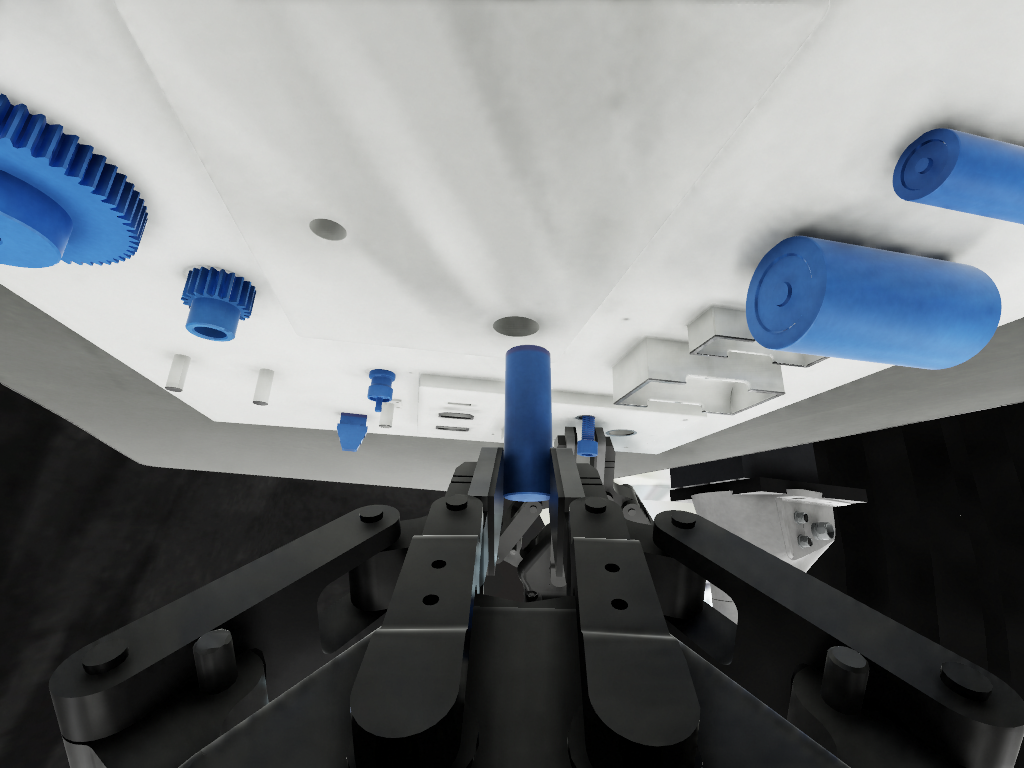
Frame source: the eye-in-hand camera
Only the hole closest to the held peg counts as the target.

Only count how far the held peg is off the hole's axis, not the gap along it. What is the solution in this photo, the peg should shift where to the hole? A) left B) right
A
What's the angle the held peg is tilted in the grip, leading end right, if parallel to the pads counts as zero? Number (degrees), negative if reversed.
-0.4
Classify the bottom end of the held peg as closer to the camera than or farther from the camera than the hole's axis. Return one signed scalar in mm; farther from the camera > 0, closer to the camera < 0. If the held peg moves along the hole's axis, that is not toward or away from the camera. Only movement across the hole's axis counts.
-1
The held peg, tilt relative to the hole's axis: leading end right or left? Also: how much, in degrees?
Left, 1.1°
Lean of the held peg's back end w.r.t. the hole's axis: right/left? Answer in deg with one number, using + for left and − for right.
-1.1
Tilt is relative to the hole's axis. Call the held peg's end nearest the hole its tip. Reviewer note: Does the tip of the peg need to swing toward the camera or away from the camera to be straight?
The tip needs to swing 2.8° toward the camera.
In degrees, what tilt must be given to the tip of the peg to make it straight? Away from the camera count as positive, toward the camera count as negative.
-2.8°
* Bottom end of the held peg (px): (527, 353)
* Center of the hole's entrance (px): (516, 327)
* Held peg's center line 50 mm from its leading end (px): (527, 497)
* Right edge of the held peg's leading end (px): (550, 354)
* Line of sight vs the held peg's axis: 64.7°
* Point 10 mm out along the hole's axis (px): (515, 352)
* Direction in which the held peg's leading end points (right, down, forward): [0.01, -0.93, 0.37]
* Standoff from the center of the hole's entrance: 11 mm
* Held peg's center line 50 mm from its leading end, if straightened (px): (524, 498)
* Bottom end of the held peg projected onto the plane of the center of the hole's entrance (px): (528, 326)
